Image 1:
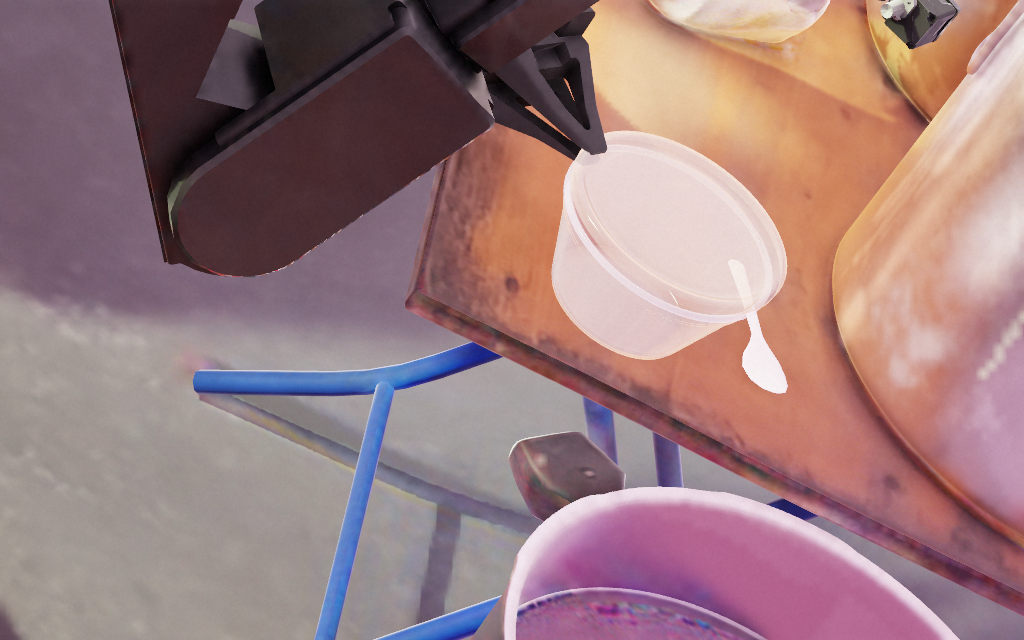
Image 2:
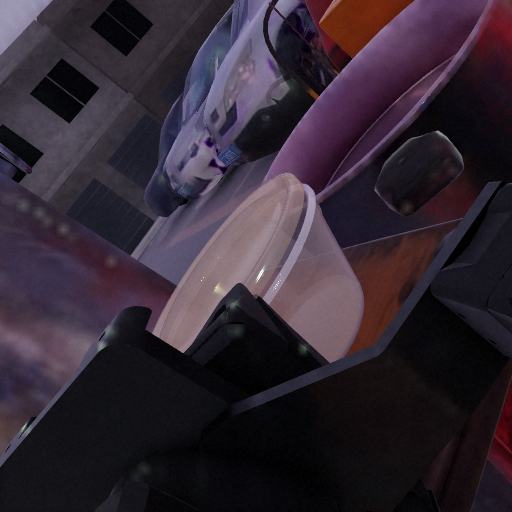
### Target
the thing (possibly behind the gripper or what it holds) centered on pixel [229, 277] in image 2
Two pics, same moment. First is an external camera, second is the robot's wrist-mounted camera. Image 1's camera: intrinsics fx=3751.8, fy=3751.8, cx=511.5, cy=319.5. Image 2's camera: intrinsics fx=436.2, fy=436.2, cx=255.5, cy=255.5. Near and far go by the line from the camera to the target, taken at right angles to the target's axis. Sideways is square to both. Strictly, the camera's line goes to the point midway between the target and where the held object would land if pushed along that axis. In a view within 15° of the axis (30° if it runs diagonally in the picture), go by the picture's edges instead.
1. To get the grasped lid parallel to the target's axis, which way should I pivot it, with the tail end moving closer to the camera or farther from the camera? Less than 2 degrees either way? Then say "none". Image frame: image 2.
none
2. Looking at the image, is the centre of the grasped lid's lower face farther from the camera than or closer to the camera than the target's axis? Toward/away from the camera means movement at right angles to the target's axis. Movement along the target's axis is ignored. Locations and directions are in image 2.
Farther
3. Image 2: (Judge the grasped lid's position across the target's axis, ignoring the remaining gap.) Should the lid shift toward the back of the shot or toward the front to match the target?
Toward the front
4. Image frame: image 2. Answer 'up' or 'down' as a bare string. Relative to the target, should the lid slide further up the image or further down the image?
up
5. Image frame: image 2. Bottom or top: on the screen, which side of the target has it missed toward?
bottom
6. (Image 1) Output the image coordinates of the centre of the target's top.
(670, 230)
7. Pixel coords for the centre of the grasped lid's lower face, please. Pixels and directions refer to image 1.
(676, 225)
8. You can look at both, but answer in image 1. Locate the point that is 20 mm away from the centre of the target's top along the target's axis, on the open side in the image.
(687, 207)
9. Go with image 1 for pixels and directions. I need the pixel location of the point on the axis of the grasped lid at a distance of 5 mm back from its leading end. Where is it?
(680, 219)
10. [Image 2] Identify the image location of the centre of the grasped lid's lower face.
(222, 276)
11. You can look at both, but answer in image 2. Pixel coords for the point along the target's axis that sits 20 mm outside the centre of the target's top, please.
(202, 257)
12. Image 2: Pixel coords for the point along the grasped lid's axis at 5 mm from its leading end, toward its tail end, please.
(215, 272)
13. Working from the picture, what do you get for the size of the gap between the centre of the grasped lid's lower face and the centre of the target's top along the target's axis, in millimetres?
3.3 mm
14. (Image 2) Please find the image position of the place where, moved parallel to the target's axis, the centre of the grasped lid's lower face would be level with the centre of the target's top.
(226, 279)
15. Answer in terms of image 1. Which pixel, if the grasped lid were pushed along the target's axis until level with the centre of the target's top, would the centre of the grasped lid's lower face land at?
(673, 229)
